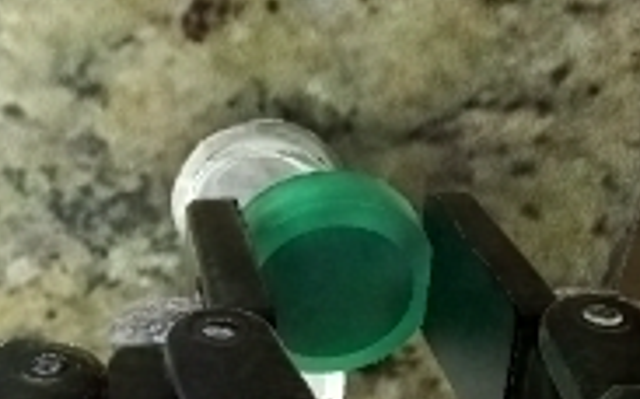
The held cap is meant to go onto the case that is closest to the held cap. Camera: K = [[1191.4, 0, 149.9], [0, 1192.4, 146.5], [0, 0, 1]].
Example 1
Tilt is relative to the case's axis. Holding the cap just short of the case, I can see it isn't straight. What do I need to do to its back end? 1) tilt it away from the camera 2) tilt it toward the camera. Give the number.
2
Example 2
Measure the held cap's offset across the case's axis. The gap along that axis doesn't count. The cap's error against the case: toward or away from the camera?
Toward
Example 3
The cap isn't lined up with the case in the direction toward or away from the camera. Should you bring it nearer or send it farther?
Farther
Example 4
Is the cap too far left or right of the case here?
right
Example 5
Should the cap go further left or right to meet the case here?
left
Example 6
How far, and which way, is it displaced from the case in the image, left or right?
7.8 mm right
